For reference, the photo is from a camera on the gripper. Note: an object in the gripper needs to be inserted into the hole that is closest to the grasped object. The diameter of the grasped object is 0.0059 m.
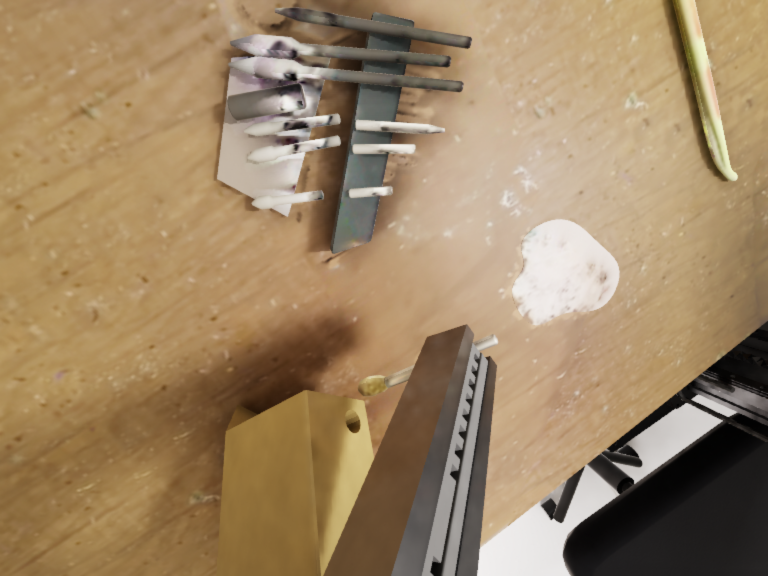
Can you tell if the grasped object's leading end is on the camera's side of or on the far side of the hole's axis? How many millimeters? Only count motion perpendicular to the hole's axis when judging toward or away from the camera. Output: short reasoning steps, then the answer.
Leading end at (360, 390), hole at (353, 421)
Gap along the axis ≈ 1.6 mm
Pushed straight in, it lands at (356, 391)
Its miss has a component of 13.9 px away from the camera
Scale that way ≈ 2.02 px/mm
Offset = 13.9 / 2.02 = 6.9 mm
Answer: 6.9 mm to the far side
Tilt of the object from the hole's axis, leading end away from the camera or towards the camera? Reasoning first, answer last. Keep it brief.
If it were straight, the object would be seen about 55° from end-on
It's seen about 51° from end-on
Its rear end leans 55 - 51 = 4° towards the camera, so its leading end points away from the camera
Answer: Away
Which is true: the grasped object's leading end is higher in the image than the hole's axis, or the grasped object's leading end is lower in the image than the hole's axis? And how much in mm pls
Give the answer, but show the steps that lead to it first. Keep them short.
Leading end at (360, 390), hole at (353, 421)
Gap along the axis ≈ 1.6 mm
Pushed straight in, it lands at (356, 391)
Its miss has a component of 25.2 px up in the image
Scale that way ≈ 3.46 px/mm
Offset = 25.2 / 3.46 = 7.3 mm
Answer: 7.3 mm higher
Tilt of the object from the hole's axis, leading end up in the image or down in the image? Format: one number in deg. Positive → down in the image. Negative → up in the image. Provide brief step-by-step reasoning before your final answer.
Leading end at (360, 390)
30 mm back along its center line: (442, 357)
If it were straight, that would be at (442, 350)
The difference has a component of 5.8 px down in the image
At about 3.79 px/mm, that's 5.8 / 3.79 = 1.5 mm
Its rear end leans asin(1.5 / 30) = 3° that way, so its leading end points up in the image
Answer: -3
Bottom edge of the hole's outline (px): (357, 432)
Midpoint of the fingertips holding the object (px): (460, 353)
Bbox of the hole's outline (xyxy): [345, 409, 360, 433]
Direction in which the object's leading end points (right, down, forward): [-0.77, 0.44, 0.46]
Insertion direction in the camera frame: [-0.78, 0.48, 0.39]
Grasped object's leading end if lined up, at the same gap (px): (357, 419)
